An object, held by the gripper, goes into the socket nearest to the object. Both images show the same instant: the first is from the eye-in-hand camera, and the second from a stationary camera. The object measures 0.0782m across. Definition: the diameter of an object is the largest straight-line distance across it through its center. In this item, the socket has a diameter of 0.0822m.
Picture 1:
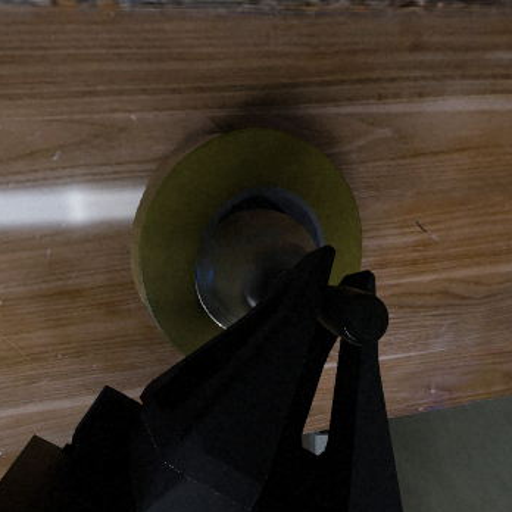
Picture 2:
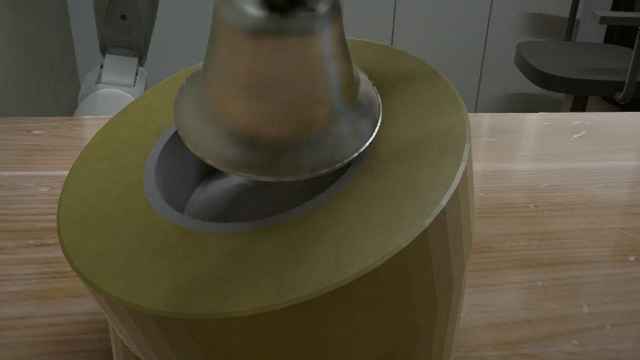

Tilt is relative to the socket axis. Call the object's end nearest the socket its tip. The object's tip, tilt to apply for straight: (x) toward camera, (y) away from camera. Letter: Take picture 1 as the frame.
x

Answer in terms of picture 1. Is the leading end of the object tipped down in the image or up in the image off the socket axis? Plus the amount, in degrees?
0 deg

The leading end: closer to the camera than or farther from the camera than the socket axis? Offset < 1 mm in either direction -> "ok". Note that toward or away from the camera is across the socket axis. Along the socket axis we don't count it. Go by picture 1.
Closer

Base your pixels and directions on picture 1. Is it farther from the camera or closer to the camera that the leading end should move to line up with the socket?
Farther
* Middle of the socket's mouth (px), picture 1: (267, 258)
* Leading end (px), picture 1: (259, 273)
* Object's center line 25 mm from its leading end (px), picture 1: (269, 278)
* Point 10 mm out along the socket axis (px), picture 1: (275, 260)
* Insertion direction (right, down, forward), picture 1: [-0.43, -0.16, 0.89]
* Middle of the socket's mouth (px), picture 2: (257, 144)
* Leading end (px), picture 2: (278, 107)
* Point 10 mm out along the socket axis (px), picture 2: (250, 124)
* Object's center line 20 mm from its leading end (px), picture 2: (278, 64)
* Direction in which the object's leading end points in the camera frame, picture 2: [-0.04, 0.68, 0.73]
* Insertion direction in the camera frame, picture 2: [0.20, 0.73, 0.65]
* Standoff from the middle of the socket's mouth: 10 mm
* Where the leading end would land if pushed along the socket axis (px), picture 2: (285, 128)
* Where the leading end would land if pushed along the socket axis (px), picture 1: (252, 270)

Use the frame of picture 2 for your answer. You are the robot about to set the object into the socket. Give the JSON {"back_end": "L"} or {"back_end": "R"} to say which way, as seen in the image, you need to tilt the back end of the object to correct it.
{"back_end": "L"}

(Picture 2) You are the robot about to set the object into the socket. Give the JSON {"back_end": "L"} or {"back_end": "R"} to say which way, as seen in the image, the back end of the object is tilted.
{"back_end": "R"}
